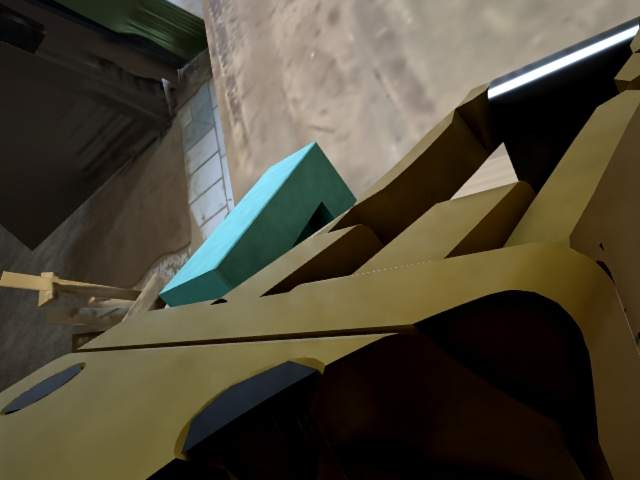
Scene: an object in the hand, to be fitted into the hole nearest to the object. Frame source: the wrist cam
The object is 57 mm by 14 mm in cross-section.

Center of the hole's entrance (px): (310,243)
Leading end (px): (336,234)
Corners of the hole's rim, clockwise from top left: (321,201), (337,222), (298,292), (278,268)
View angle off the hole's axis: 54°

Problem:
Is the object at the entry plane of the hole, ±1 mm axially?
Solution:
No
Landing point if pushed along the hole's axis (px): (323,240)
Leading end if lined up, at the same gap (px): (324,237)

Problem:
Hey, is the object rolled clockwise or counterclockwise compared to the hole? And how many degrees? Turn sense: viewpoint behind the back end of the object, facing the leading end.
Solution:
13° clockwise

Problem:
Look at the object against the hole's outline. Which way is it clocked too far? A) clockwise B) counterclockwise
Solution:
A

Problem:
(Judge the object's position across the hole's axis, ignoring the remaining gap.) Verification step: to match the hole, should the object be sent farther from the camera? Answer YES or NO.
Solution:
NO

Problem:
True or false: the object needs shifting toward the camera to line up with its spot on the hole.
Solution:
True

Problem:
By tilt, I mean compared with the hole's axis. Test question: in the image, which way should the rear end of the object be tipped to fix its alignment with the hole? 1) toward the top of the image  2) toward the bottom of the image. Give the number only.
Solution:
1

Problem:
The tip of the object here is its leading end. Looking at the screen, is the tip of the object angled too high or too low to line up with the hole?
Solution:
Too high

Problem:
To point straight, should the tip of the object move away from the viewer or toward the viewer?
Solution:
toward
